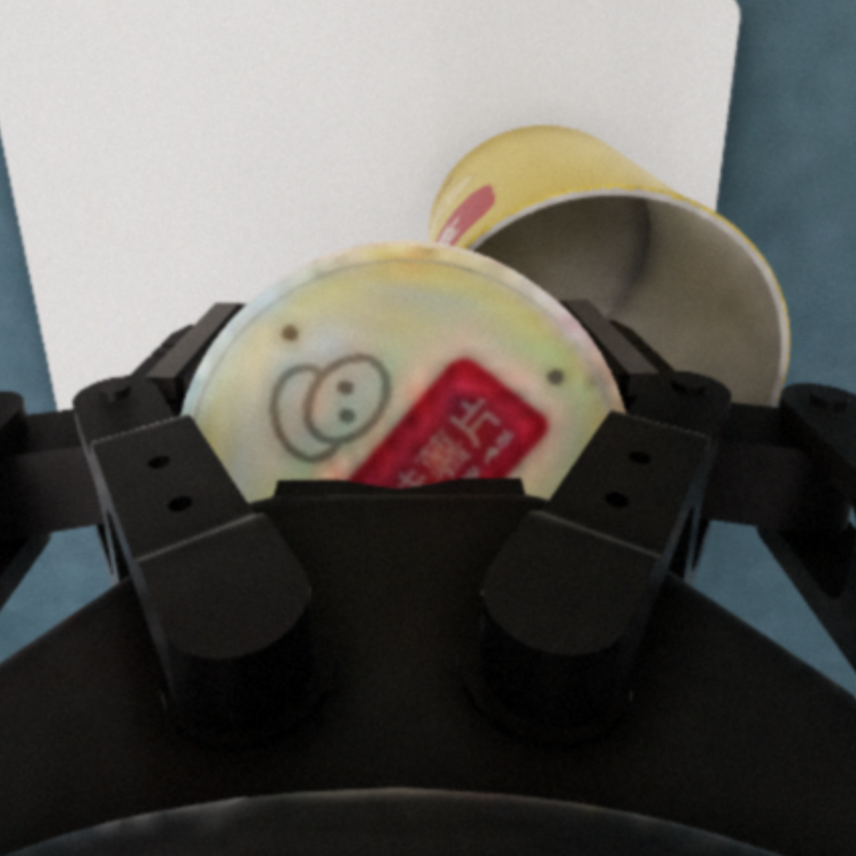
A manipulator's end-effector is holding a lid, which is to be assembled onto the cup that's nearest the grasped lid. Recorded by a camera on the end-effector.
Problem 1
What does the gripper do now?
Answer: Tilt the lid's rear end 6.2 degrees to the left and 11.0 degrees further from the camera, pivoting on its leading end. Move the lid 35.6 mm to the right and 2.0 mm nearer to the camera. Then push it straight on.
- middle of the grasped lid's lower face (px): (403, 451)
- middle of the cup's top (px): (598, 367)
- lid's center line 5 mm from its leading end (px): (403, 463)
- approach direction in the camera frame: [0.06, -0.33, 0.94]
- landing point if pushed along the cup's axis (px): (407, 403)
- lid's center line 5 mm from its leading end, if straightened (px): (401, 469)
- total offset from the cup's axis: 35.7 mm
